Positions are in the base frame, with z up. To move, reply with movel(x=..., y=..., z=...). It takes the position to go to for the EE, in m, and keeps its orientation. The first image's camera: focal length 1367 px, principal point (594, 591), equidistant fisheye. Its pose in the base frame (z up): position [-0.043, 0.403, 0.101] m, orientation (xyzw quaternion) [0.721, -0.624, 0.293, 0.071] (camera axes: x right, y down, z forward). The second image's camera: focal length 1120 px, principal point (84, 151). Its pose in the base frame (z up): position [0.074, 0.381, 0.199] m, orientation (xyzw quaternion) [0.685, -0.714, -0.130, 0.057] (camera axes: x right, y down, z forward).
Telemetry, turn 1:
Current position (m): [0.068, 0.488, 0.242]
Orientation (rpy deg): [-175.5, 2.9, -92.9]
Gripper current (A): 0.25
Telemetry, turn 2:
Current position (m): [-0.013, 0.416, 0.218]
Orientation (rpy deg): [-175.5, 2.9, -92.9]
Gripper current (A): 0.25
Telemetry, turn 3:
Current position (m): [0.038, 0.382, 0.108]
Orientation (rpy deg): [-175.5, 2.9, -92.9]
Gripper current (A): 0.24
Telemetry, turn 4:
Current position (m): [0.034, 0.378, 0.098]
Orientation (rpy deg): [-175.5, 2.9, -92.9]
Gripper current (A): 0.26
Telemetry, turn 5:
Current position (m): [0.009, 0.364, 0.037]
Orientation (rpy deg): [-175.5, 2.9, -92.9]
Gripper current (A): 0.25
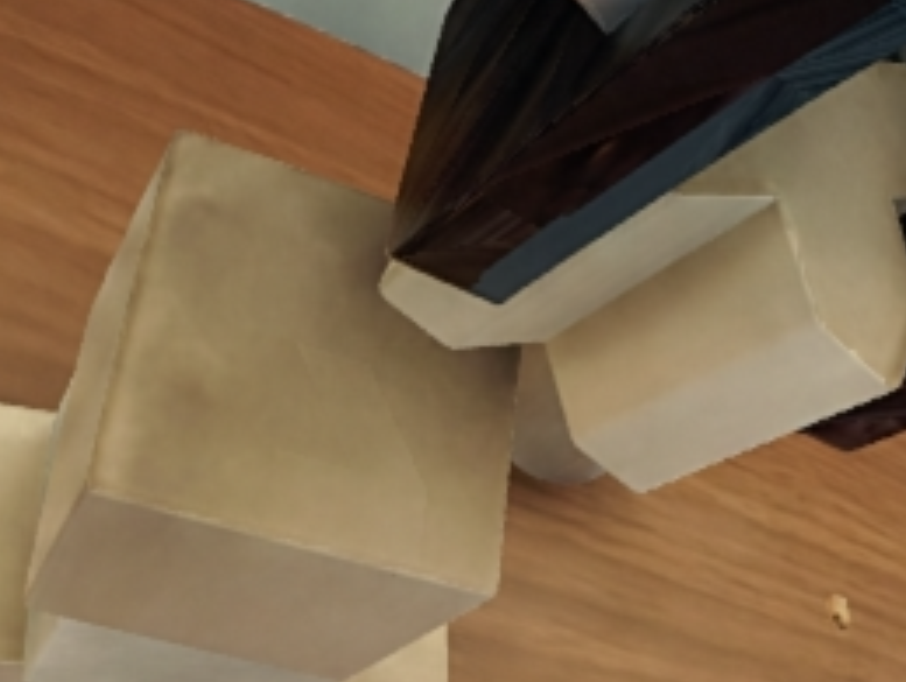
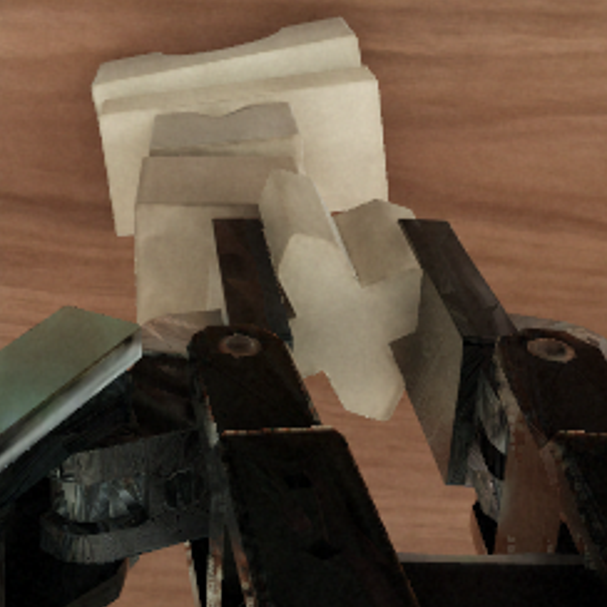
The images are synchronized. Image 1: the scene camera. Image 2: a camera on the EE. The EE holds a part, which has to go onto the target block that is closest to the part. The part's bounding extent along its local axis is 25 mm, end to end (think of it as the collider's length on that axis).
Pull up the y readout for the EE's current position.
0.364
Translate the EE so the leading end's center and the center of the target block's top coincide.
movel(x=0.001, y=0.379, z=0.030)
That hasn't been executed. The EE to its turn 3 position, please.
movel(x=0.038, y=0.382, z=0.108)
